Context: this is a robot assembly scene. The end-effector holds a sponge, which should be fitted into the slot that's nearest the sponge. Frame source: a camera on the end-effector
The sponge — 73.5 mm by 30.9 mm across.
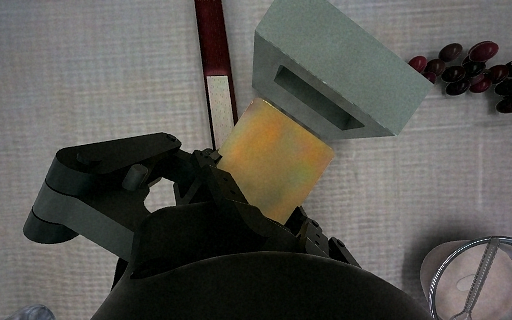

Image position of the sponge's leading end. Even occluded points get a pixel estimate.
(293, 125)
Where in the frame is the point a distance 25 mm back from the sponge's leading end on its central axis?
(275, 151)
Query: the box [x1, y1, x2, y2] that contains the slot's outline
[273, 63, 366, 130]
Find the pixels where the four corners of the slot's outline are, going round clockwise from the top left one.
(280, 63), (366, 126), (342, 130), (273, 81)
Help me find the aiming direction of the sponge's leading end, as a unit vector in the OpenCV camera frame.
[0.56, -0.83, -0.03]
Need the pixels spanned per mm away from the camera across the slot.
0.5
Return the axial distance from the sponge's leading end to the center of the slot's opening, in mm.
27.3
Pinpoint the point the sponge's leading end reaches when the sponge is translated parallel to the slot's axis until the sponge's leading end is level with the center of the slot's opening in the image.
(312, 96)
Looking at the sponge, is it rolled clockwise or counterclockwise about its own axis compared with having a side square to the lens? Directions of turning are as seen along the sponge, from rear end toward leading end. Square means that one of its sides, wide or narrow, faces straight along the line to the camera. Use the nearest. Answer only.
clockwise
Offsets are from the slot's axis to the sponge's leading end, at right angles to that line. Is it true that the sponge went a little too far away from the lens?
No
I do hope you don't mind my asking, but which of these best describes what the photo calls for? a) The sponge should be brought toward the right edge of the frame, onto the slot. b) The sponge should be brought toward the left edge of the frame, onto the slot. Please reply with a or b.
a
